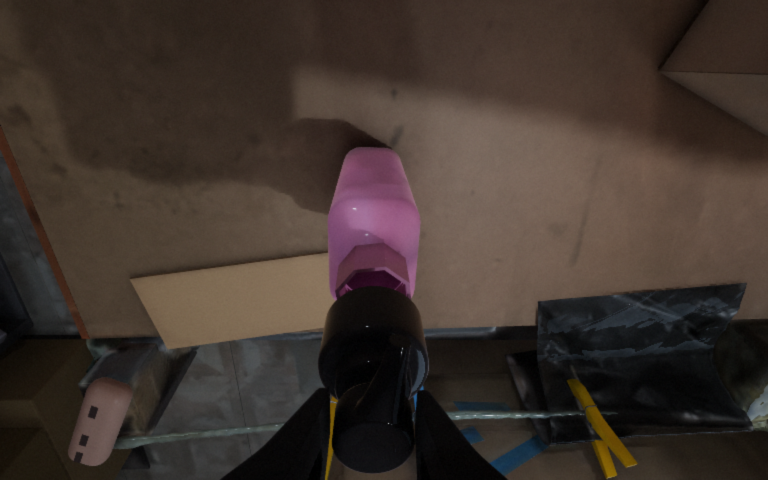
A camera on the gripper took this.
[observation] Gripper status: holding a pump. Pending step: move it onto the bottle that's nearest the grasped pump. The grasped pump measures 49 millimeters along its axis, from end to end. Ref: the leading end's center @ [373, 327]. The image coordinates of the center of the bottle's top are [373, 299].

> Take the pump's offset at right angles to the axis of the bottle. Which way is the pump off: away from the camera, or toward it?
away

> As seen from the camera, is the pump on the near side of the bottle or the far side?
far
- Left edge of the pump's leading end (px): [325, 328]
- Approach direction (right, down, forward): [-0.03, -0.44, 0.90]
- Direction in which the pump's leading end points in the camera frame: [-0.02, -0.42, 0.91]
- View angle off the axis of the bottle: 35°
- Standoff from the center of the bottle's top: 8.0 mm
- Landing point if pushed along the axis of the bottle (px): [373, 314]
